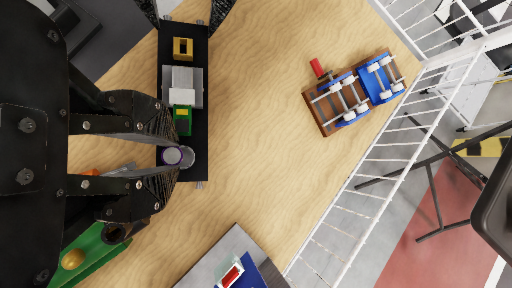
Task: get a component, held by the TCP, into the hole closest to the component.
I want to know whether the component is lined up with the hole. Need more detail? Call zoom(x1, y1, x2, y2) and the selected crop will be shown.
zoom(130, 90, 230, 190)
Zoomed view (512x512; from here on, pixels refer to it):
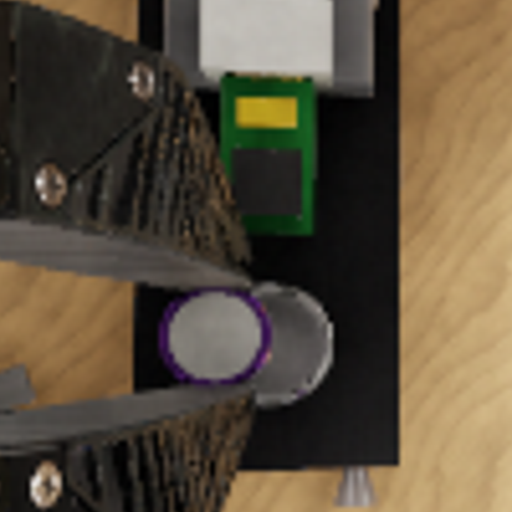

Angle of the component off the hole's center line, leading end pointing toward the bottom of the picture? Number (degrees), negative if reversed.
1

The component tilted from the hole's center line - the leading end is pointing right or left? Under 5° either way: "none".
none

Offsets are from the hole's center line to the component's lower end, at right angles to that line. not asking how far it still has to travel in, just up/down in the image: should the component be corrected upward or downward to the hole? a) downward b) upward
a

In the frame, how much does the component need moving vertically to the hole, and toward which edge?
1.4 mm, toward the bottom edge

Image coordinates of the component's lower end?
x=220, y=336

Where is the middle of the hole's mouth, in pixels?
x=268, y=344

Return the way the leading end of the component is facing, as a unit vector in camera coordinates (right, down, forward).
[-0.27, 0.06, 0.96]

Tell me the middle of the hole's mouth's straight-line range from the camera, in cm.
22.6 cm

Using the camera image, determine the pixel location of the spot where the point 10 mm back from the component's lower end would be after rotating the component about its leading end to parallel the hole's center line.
x=214, y=337

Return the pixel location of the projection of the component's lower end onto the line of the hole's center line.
x=266, y=344

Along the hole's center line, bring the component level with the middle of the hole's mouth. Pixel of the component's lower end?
x=223, y=336
